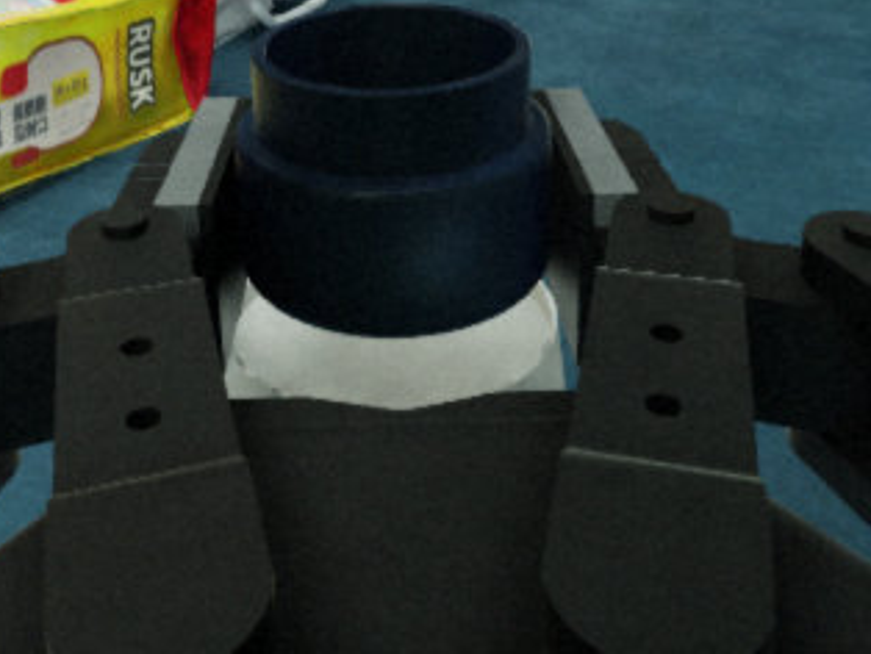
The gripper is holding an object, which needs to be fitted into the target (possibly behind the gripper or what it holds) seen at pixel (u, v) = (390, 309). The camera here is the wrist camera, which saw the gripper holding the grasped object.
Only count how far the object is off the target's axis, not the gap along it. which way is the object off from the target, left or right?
right
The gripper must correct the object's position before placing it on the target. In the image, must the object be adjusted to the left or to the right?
To the left
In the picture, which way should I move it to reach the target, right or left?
left
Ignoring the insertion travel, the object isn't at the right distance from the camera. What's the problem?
It's too close to the camera.
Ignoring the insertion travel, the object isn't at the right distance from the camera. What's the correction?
Move it farther from the camera.
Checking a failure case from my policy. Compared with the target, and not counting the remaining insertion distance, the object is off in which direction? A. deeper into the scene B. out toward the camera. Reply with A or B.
B
